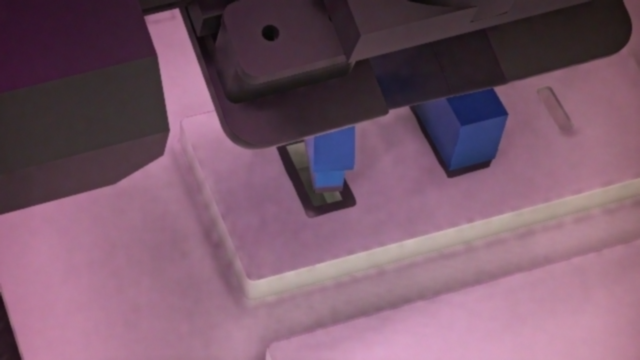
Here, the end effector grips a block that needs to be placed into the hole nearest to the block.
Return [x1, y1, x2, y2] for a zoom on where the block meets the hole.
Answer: [240, 90, 390, 240]
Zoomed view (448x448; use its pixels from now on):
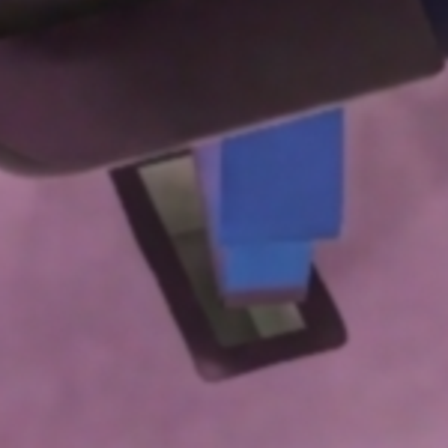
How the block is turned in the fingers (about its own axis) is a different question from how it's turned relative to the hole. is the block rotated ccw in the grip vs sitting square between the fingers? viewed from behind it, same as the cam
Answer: no
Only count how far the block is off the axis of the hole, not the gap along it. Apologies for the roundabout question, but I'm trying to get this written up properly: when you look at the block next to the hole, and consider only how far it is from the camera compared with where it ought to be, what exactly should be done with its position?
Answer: Move it closer to the camera
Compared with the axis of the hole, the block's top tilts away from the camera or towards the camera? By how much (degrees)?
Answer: 0°
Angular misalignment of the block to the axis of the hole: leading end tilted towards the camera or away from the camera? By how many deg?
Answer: 0°
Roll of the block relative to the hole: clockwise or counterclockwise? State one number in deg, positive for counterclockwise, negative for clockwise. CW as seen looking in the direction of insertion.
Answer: -12
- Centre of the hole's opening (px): (221, 243)
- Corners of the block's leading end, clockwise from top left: (185, 124), (266, 119), (305, 302), (221, 308)
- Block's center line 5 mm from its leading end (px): (250, 172)
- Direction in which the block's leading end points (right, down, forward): [-0.09, 0.61, 0.79]
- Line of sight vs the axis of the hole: 39°
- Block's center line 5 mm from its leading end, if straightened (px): (250, 172)
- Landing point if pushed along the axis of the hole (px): (242, 224)
